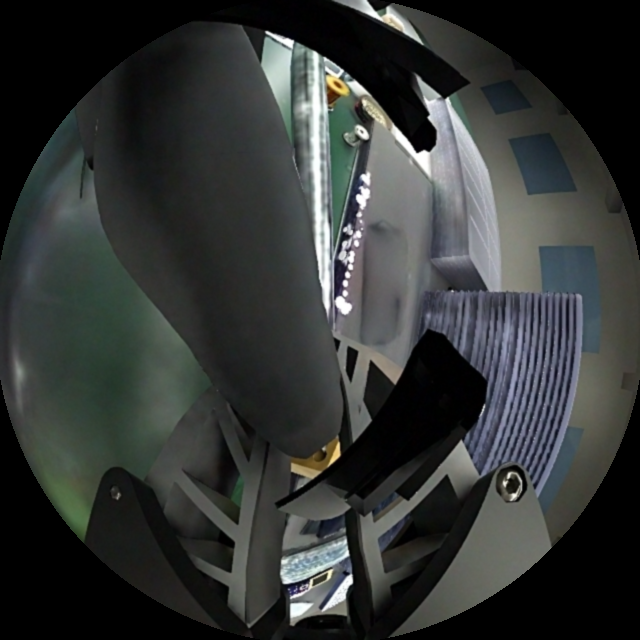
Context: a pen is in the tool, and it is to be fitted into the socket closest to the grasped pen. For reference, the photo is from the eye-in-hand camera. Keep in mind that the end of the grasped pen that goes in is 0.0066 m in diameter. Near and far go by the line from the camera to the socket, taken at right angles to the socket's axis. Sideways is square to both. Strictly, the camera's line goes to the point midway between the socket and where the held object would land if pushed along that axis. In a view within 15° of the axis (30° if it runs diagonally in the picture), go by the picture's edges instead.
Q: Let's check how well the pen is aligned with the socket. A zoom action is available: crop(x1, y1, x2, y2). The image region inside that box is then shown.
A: crop(270, 410, 370, 510)
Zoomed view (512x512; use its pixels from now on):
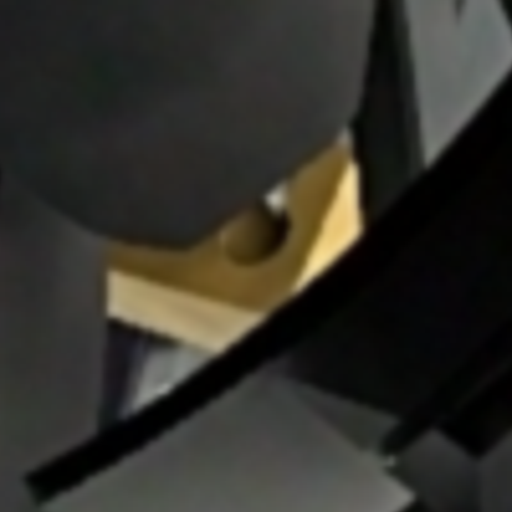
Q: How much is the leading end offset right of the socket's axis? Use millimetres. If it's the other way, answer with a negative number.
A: 3.1
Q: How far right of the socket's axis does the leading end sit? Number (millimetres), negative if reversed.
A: 3.1
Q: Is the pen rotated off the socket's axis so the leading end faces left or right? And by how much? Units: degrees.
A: Can't tell exactly from this view: probably between 38.0 degrees left and 6.0 degrees left. I'd look again from closer, or from another side.
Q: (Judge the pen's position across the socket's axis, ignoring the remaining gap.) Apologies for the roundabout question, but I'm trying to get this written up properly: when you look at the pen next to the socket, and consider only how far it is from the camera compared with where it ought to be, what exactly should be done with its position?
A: Move it farther from the camera
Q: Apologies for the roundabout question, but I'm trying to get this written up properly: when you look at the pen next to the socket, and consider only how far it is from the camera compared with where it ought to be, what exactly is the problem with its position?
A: It's too close to the camera
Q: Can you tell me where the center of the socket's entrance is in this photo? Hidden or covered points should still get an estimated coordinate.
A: x=255, y=232
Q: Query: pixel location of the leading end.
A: x=276, y=213
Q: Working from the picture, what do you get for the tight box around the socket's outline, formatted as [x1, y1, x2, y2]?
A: [221, 198, 290, 265]
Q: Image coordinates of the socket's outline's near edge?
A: x=277, y=252
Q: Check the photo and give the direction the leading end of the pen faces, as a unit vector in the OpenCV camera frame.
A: [0.04, 0.90, 0.43]
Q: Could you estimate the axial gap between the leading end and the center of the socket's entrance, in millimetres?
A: 3.1
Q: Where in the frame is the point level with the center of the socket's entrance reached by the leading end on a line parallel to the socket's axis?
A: x=289, y=224
